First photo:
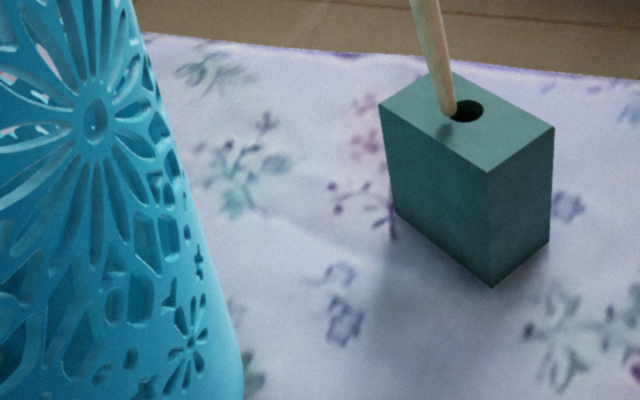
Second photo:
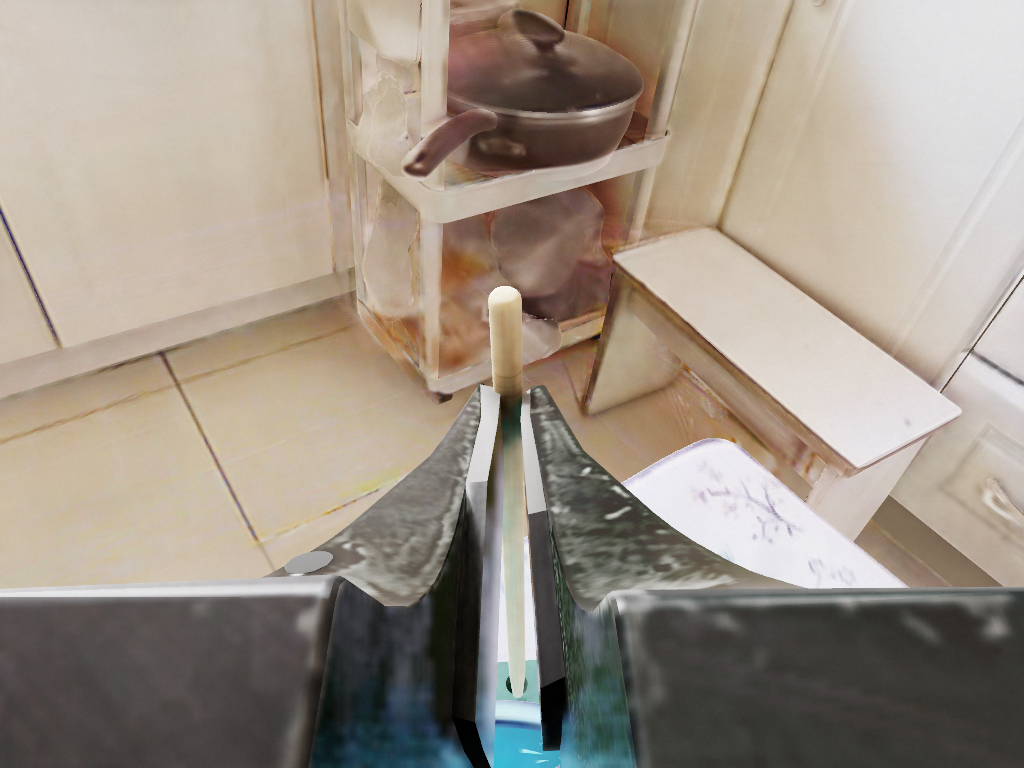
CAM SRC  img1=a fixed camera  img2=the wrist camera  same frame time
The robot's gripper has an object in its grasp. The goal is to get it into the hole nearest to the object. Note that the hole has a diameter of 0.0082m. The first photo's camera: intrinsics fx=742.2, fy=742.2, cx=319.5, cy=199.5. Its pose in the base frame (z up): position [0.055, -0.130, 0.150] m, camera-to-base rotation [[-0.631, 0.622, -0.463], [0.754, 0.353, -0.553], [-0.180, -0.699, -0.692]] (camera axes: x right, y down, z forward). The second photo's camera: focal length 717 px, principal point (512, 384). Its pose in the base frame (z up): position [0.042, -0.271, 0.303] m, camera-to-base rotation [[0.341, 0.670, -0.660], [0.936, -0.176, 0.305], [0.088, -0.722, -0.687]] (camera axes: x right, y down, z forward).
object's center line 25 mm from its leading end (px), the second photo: (517, 667)
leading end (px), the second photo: (517, 693)
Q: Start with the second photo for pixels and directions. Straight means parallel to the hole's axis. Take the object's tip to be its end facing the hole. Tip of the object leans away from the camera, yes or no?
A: Yes
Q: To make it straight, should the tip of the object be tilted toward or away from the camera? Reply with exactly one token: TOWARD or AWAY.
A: TOWARD
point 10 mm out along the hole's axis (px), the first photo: (463, 76)
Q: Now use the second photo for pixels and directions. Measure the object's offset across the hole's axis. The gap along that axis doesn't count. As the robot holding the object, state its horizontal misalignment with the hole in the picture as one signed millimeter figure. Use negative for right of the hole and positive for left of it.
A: -1.1 mm
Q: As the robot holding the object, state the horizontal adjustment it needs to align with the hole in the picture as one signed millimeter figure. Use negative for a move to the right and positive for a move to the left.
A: +1.1 mm
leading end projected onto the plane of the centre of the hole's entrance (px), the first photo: (450, 120)
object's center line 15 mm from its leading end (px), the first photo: (437, 58)
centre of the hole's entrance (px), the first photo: (465, 111)
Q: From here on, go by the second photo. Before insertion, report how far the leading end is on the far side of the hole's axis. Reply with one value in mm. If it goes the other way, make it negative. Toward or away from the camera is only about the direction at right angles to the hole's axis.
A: -4.4
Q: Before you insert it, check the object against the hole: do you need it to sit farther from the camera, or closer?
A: Farther
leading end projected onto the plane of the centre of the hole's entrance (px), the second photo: (517, 696)
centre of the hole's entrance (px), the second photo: (516, 683)
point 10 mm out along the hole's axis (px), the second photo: (519, 671)
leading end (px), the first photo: (449, 112)
